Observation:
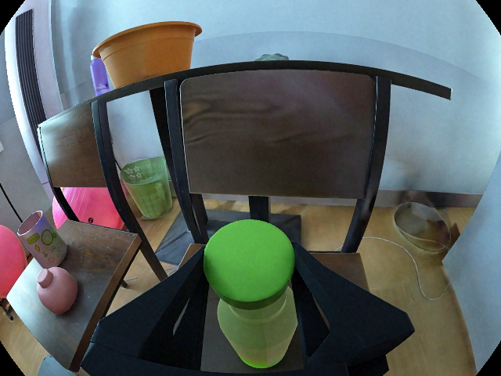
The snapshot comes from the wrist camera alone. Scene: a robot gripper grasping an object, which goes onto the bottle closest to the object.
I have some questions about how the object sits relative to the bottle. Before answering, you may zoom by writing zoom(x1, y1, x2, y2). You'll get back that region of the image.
zoom(160, 210, 300, 350)
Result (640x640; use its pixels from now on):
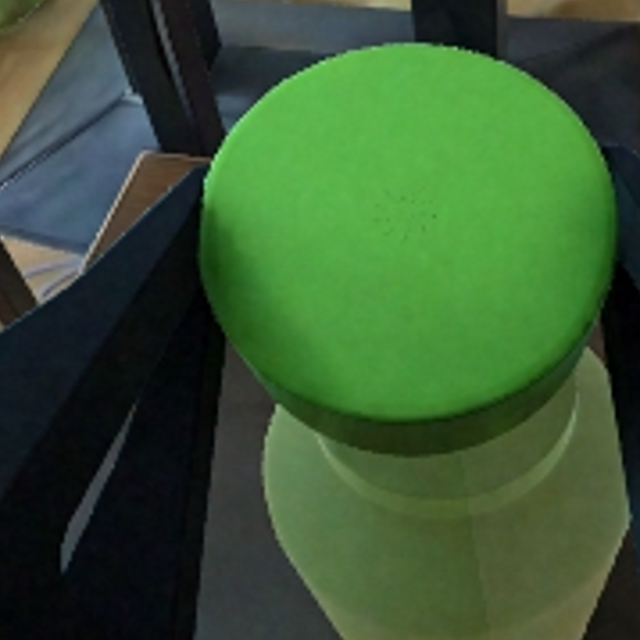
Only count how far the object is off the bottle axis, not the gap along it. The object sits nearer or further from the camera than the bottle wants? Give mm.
Further, 2 mm.
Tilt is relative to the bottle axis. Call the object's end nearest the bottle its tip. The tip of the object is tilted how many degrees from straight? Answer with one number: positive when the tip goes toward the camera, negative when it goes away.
-11.8°
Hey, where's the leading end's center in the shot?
(413, 281)
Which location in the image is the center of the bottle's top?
(441, 373)
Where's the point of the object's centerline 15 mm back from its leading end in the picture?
(408, 236)
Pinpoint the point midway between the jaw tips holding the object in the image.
(408, 195)
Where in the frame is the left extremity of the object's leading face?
(232, 295)
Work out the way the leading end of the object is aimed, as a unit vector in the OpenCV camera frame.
[0.04, 0.70, 0.71]
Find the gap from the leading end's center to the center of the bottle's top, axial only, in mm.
24
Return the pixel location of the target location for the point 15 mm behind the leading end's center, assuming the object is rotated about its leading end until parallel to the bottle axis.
(404, 214)
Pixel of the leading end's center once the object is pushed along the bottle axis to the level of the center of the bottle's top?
(424, 363)
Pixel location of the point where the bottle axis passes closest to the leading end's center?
(433, 292)
